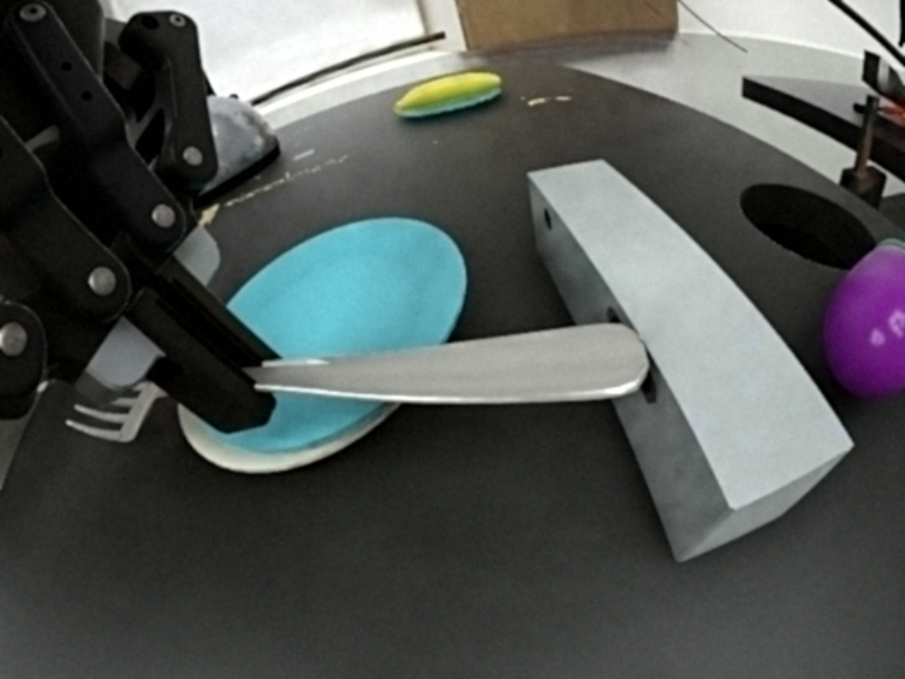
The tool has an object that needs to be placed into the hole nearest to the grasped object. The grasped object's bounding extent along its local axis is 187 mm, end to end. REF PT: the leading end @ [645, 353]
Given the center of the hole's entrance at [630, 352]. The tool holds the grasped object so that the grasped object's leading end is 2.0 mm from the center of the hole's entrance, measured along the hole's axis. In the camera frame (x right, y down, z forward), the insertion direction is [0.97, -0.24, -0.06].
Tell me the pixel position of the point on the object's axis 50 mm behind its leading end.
[366, 380]
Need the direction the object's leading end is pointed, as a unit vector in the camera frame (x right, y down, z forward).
[0.96, -0.11, -0.26]
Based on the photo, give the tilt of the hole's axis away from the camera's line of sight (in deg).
70°
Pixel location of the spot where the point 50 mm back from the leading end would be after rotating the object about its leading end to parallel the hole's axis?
[352, 424]
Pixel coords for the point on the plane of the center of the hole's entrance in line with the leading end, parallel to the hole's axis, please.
[655, 350]
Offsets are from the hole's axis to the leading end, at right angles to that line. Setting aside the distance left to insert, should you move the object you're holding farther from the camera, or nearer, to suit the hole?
Farther
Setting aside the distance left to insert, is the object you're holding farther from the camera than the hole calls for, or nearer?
Nearer
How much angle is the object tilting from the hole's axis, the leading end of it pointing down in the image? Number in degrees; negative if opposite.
+9
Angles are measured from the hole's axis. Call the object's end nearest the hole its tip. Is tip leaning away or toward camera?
toward
